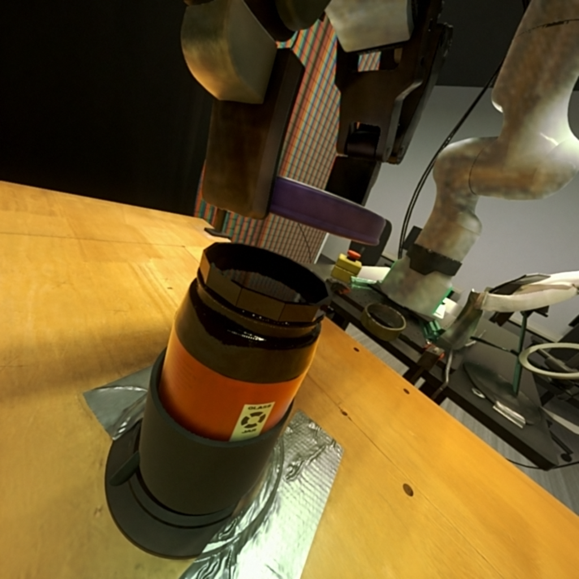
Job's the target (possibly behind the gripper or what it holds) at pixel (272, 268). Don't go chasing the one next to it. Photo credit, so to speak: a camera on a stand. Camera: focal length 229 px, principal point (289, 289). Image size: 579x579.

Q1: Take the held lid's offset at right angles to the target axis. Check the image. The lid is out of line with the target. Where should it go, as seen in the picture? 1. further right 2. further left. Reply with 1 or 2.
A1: 2
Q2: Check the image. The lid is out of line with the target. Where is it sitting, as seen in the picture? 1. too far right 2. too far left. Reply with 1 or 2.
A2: 1
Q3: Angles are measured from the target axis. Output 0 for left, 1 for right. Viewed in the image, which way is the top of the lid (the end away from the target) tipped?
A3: 0
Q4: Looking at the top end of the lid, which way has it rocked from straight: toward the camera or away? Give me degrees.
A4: Away from the camera, 2°
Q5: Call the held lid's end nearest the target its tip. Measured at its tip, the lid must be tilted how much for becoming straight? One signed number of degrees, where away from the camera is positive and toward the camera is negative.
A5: +2°
